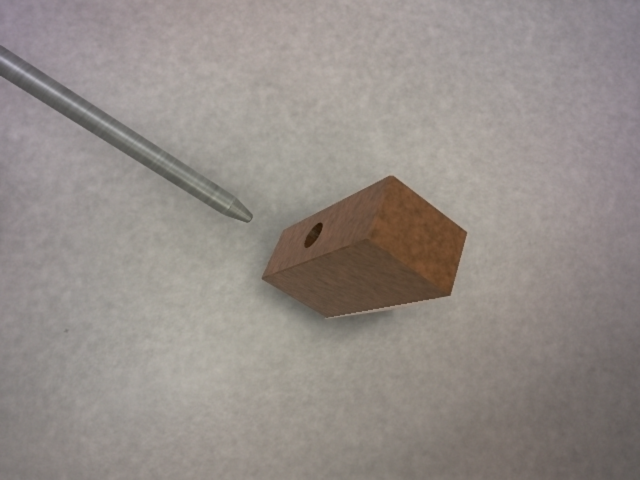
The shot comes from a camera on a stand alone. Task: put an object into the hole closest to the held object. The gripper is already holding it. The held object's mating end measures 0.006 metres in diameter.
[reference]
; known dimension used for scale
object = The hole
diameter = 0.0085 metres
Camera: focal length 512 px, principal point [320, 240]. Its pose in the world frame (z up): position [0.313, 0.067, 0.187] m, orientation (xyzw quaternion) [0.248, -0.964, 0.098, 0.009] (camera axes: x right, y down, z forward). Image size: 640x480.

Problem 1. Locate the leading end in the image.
[250, 219]
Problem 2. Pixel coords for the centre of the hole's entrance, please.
[313, 235]
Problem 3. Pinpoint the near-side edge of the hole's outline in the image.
[317, 237]
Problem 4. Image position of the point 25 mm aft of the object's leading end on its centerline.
[170, 168]
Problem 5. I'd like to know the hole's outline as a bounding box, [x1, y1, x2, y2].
[304, 222, 322, 248]
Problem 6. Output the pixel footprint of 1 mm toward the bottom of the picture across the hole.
3.5
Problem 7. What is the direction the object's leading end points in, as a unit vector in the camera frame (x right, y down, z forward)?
[0.78, 0.51, 0.36]
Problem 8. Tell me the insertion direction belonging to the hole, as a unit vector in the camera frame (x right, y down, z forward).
[0.78, 0.51, 0.36]
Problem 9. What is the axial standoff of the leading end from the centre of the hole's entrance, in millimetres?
17.1
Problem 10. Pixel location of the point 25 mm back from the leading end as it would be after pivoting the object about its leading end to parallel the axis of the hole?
[170, 168]
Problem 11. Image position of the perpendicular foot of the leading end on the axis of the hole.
[264, 202]
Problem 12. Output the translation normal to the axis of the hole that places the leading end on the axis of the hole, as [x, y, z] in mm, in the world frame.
[-1.4, -5.2, 3.3]
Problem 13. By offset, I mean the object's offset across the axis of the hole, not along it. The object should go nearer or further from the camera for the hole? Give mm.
Nearer, 2.6 mm.
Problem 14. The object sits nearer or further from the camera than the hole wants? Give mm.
Further, 2.6 mm.
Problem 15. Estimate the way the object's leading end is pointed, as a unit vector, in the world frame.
[-0.92, 0.00, -0.40]
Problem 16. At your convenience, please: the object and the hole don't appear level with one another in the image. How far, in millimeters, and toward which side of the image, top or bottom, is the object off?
Toward the bottom, 5.8 mm
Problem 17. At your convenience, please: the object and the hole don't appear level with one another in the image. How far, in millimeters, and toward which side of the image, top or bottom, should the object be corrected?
Toward the top, 5.8 mm
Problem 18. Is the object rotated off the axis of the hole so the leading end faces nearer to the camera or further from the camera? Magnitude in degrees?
0°
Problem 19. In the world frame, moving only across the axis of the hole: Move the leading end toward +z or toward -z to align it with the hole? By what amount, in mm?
3.3 mm +z
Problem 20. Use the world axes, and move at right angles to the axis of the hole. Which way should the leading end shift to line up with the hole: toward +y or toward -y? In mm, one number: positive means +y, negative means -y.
-5.2
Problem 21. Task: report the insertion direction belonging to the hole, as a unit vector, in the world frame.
[-0.92, 0.00, -0.39]
